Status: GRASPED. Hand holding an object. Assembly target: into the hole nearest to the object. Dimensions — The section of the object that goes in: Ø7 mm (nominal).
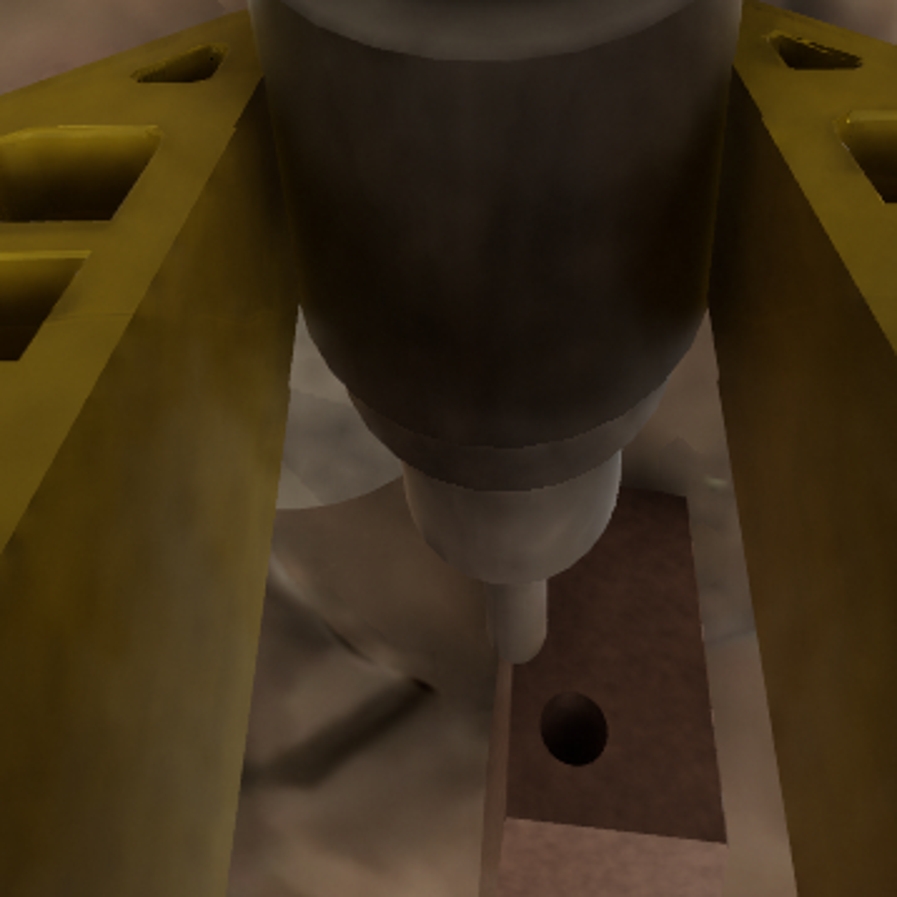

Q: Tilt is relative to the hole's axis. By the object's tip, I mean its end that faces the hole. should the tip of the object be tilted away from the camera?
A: no
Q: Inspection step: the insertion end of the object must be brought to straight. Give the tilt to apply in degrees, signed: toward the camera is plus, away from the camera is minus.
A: 15°
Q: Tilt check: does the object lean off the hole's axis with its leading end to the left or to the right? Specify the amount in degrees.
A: Right, 4°
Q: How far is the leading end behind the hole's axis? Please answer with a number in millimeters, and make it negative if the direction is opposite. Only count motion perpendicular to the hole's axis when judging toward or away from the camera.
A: 4
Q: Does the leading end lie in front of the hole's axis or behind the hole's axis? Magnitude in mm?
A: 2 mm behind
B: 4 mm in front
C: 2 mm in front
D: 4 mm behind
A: D
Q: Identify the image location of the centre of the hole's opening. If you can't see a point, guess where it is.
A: [573, 727]
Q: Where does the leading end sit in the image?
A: [517, 630]
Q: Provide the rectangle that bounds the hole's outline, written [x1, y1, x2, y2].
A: [539, 691, 607, 766]
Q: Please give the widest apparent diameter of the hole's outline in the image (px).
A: 76 px
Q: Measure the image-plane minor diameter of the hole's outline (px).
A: 66 px
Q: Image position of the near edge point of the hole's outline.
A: [569, 765]
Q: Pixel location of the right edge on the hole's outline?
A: [608, 736]
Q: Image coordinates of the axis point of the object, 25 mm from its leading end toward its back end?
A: [513, 508]
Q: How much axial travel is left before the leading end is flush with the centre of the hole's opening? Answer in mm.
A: 7 mm
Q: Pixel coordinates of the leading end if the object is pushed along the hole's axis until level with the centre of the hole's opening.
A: [511, 677]
